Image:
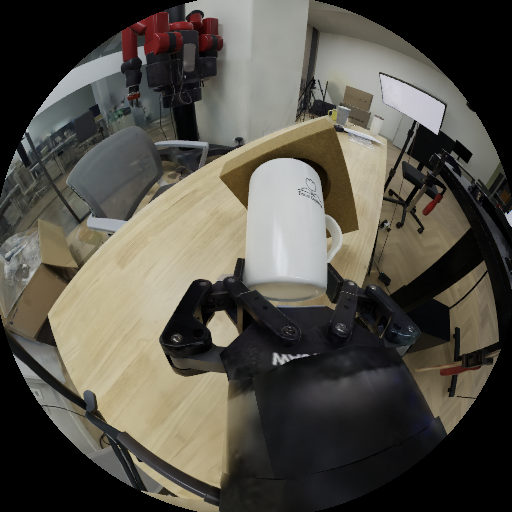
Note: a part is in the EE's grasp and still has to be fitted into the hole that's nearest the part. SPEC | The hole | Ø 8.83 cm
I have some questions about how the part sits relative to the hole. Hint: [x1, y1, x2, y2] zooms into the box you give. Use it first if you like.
[180, 120, 460, 400]
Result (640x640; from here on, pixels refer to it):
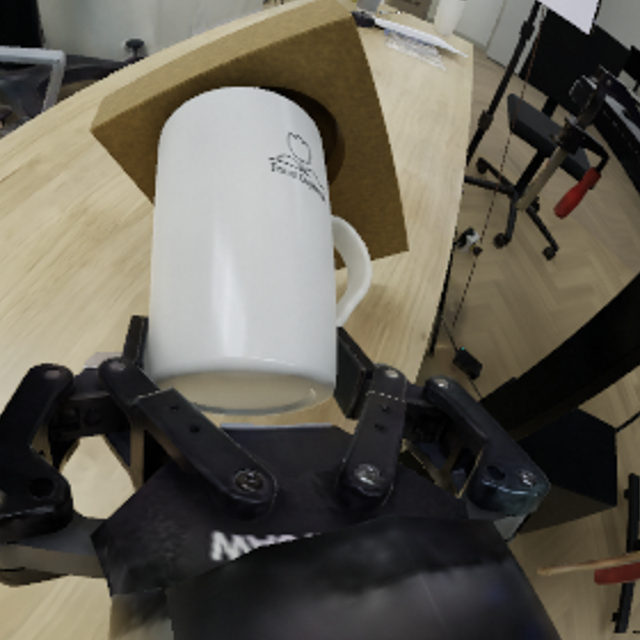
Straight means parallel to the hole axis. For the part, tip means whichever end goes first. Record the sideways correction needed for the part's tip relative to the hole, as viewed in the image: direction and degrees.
Left, 2.3°
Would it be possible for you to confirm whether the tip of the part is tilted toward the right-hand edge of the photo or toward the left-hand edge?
It is tilted toward the right-hand edge.
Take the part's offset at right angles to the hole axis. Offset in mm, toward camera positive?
9.8 mm
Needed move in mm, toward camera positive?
-9.8 mm
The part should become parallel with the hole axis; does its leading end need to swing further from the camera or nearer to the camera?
Further
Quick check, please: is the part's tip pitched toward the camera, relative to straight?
Yes
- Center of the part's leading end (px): (240, 153)
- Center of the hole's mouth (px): (266, 157)
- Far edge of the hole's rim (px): (271, 213)
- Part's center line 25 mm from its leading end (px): (241, 186)
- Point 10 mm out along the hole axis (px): (268, 167)
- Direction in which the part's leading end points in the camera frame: [0.08, -0.89, 0.45]
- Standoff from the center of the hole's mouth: 7.3 mm
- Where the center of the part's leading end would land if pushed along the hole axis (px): (239, 145)
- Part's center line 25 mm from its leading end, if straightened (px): (243, 182)
